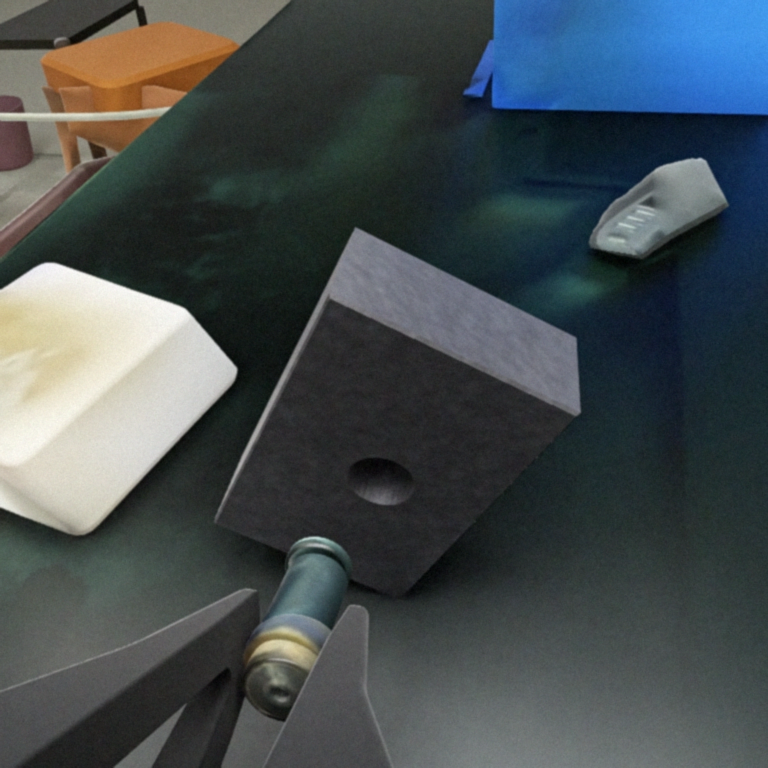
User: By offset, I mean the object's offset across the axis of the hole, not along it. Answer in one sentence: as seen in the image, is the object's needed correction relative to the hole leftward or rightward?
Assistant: Its needed correction is rightward.
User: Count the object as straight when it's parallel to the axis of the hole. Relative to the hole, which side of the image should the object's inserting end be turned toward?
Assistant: Left
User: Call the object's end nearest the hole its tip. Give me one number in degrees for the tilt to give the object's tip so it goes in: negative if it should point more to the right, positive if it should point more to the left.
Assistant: +3°
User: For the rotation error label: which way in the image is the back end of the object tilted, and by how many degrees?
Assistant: Left, 3°
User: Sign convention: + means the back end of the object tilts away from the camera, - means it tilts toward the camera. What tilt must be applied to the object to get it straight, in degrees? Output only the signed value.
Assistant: +16
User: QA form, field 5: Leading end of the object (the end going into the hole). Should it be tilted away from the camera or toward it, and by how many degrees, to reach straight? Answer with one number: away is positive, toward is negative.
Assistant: -16°
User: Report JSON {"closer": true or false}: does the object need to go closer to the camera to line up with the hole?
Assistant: {"closer": true}
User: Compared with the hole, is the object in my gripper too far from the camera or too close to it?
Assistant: It's too far from the camera.
